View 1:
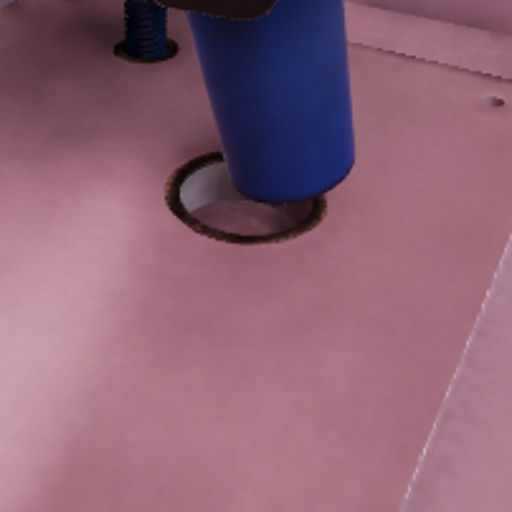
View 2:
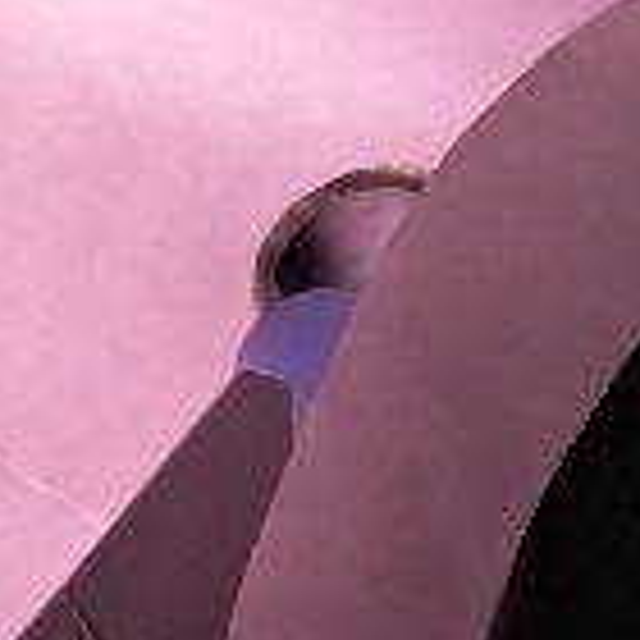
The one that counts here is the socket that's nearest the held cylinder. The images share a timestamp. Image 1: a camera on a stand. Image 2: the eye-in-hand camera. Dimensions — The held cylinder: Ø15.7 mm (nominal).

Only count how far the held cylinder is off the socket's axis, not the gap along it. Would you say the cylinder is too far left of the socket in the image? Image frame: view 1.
No
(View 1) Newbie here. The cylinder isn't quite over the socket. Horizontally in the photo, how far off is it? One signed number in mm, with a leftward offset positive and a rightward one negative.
-5.2 mm
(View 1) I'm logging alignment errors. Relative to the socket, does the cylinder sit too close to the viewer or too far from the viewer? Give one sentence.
It sits too close to the viewer.
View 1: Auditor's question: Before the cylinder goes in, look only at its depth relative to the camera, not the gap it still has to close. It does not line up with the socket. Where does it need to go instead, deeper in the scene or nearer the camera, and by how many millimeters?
Deeper in the scene, 4.4 mm
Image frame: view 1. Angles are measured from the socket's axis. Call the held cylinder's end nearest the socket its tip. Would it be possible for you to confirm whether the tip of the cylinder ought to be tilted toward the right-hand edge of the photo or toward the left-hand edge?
It ought to be tilted toward the left-hand edge.
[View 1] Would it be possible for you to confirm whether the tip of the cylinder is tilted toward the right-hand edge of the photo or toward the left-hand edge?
It is tilted toward the right-hand edge.
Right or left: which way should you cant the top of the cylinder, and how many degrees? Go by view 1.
Right, 14.5 degrees
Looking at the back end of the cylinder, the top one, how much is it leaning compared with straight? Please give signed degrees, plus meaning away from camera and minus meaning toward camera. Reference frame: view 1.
-9.0°
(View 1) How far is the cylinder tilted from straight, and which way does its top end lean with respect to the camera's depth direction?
9.0 degrees, top end toward the camera
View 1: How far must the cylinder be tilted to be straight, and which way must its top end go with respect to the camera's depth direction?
9.0 degrees, top end away from the camera
